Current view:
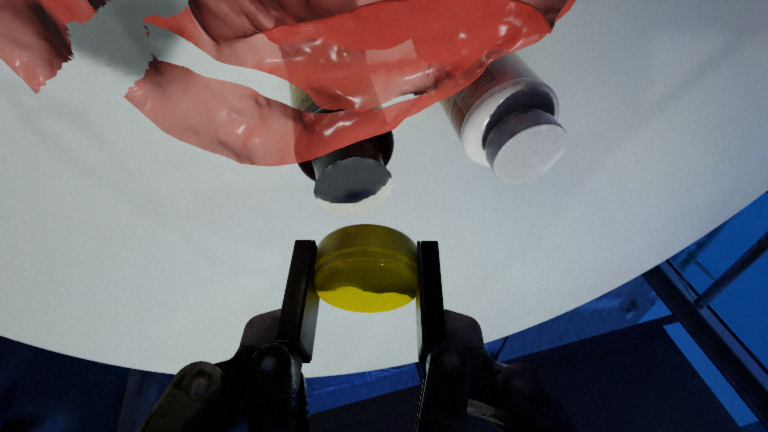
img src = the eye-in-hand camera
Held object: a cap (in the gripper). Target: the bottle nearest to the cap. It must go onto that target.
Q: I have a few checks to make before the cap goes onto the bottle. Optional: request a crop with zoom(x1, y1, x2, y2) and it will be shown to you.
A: zoom(250, 110, 490, 350)
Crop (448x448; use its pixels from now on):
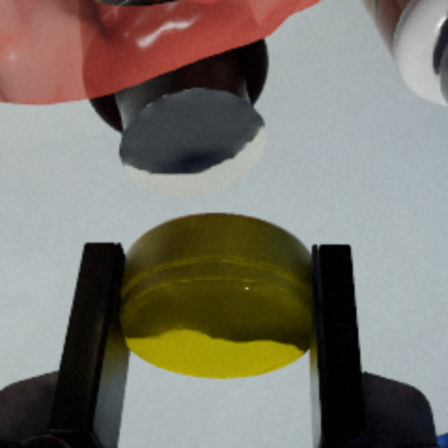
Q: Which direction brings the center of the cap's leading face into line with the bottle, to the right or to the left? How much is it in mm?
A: right, 0.4 mm
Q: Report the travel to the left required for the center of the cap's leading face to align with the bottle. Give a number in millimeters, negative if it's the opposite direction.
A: -0.4
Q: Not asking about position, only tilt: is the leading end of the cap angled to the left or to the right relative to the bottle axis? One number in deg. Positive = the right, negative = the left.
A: 12
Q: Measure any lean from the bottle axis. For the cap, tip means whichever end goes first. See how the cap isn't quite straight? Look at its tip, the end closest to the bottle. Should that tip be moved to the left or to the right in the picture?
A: Left
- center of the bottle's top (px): (194, 147)
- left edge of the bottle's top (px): (120, 163)
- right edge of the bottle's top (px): (266, 131)
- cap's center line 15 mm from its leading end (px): (217, 336)
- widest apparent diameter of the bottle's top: 150 px
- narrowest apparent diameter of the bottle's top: 105 px
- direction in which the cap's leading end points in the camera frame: [0.01, -0.77, 0.64]
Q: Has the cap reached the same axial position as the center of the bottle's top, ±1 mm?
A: no
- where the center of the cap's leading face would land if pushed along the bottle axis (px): (192, 148)
